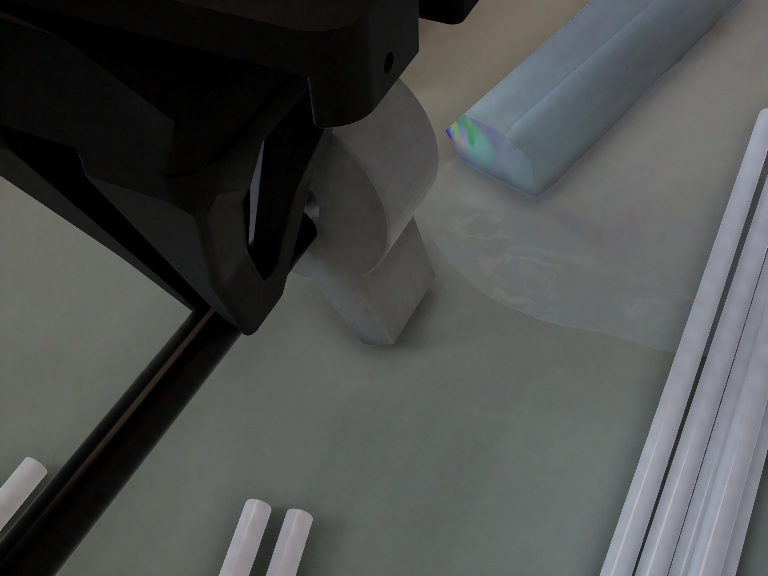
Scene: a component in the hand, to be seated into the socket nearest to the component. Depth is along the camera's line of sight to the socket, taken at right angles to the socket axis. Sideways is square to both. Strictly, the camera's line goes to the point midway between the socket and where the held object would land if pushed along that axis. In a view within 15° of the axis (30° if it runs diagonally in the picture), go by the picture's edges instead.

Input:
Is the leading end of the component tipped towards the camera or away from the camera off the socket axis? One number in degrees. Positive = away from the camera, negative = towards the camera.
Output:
1
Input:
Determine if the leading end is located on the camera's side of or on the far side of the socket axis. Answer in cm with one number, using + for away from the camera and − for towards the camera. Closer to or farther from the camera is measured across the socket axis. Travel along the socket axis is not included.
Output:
0.57
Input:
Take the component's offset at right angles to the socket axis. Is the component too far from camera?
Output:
Yes
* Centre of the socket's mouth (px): (288, 198)
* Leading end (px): (296, 224)
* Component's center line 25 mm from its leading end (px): (239, 294)
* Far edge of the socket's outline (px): (275, 215)
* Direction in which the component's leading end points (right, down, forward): [0.44, -0.66, 0.61]
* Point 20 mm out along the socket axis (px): (242, 254)
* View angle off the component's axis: 52 deg
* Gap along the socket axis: 0.03 cm
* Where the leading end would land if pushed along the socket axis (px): (296, 224)
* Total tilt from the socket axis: 1 deg
